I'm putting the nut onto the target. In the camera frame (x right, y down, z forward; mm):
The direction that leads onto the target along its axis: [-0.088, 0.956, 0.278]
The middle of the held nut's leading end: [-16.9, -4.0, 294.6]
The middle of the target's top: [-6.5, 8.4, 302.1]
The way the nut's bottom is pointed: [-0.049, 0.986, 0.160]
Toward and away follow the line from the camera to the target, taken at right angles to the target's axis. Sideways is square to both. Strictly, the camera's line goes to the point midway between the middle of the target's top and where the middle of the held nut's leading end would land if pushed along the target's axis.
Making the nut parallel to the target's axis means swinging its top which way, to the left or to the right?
Right

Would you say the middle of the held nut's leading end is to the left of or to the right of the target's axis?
Left

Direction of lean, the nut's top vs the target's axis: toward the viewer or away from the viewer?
Away

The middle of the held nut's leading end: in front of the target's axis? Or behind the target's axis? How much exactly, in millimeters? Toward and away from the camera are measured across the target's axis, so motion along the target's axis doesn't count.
4 mm in front
